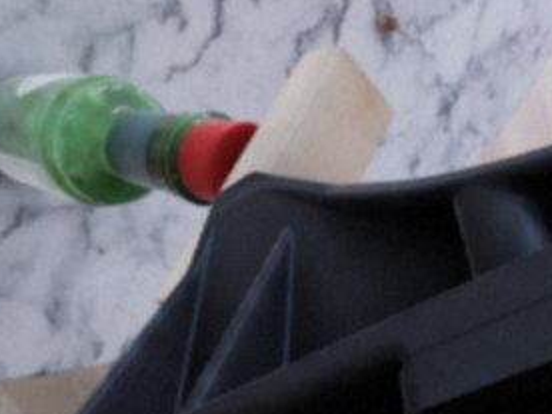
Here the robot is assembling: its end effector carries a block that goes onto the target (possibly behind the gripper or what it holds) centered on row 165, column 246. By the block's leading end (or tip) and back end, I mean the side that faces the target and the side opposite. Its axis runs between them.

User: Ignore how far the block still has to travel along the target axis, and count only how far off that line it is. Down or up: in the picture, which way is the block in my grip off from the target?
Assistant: down
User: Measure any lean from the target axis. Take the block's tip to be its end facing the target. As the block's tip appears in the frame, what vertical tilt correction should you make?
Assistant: Tip tilted up
